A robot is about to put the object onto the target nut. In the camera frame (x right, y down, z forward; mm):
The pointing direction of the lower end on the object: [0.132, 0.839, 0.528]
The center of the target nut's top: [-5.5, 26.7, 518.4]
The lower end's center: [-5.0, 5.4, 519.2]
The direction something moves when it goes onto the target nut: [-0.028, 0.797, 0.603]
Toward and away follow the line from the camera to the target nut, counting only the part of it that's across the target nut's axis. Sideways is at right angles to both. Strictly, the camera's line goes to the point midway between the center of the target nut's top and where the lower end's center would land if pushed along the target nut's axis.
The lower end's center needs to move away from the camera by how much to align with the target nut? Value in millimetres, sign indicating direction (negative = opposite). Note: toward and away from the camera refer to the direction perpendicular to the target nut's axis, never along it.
-13.5
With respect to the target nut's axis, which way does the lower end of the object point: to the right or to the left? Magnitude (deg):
Right, 9°
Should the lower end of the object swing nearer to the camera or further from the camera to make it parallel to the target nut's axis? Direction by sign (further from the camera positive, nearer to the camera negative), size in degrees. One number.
5
